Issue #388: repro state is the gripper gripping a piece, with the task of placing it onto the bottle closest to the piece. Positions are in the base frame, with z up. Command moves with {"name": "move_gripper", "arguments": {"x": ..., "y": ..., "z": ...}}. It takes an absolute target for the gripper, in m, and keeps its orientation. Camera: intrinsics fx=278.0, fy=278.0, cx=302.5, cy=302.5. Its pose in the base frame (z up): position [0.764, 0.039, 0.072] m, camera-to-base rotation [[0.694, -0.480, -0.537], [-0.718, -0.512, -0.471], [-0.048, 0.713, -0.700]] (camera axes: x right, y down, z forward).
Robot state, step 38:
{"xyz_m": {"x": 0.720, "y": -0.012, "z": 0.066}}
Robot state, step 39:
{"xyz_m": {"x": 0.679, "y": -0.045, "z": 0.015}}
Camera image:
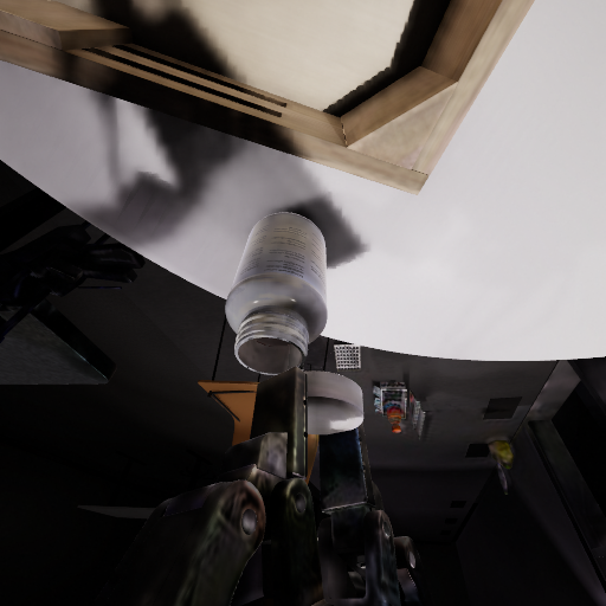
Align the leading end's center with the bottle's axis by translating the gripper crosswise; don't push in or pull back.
{"name": "move_gripper", "arguments": {"x": 0.665, "y": -0.026, "z": 0.015}}
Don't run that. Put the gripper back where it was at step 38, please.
{"name": "move_gripper", "arguments": {"x": 0.720, "y": -0.012, "z": 0.066}}
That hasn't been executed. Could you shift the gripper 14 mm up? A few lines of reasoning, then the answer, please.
Now at {"x": 0.679, "y": -0.045, "z": 0.015}
Move by {"x": 0.000, "y": 0.000, "z": 0.014}
x: 0.679 + 0.000 = 0.679
y: -0.045 + 0.000 = -0.045
z: 0.015 + 0.014 = 0.029
Answer: {"name": "move_gripper", "arguments": {"x": 0.679, "y": -0.045, "z": 0.029}}
